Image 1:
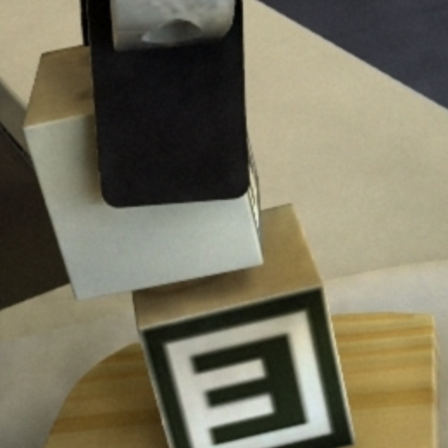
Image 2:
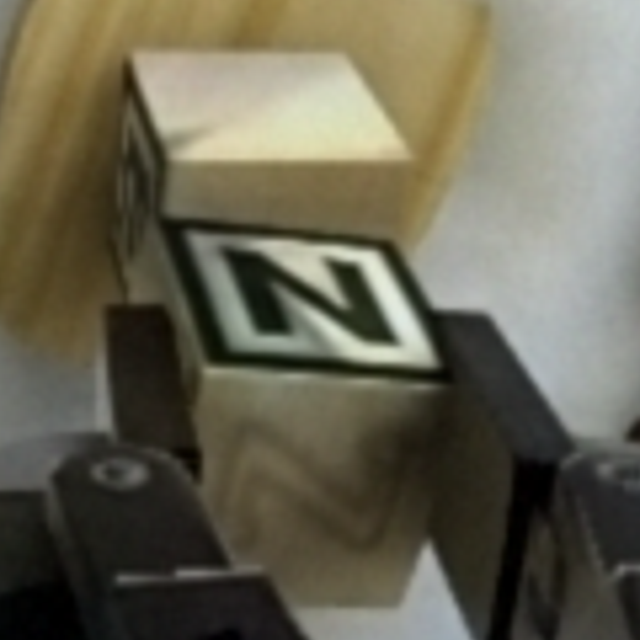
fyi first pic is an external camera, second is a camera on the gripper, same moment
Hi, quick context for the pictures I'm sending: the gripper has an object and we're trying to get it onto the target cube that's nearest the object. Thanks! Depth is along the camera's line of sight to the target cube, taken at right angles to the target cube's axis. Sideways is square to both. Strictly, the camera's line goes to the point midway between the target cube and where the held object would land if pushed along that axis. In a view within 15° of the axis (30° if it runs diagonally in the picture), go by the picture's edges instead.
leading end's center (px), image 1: (171, 239)
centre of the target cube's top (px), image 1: (218, 261)
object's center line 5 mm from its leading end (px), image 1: (164, 212)
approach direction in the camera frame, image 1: [0.21, 0.86, 0.46]
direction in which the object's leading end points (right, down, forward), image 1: [0.22, 0.86, 0.46]
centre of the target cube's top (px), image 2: (276, 269)
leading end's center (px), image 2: (246, 334)
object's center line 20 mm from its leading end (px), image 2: (283, 437)
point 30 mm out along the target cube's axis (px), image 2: (339, 420)
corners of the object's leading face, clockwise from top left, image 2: (146, 210), (397, 237), (332, 443), (100, 427)
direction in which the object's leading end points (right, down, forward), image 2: [-0.09, -0.61, 0.79]
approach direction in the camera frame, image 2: [-0.09, -0.60, 0.80]
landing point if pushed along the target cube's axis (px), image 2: (239, 316)
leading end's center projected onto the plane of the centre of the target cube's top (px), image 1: (177, 260)

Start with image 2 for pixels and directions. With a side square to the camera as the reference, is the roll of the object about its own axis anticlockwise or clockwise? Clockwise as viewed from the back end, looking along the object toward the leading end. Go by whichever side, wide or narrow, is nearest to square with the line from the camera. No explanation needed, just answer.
clockwise

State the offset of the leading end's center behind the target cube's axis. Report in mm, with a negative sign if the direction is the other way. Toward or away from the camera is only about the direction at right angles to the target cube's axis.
4.3

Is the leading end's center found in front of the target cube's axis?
no

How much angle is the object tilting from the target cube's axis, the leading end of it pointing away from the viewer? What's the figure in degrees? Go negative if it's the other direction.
0

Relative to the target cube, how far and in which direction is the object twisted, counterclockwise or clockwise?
It's twisted 6° clockwise.

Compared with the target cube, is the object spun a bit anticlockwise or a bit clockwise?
clockwise

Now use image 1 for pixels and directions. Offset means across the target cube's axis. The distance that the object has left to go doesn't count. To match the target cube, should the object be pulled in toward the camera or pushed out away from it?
Pulled in
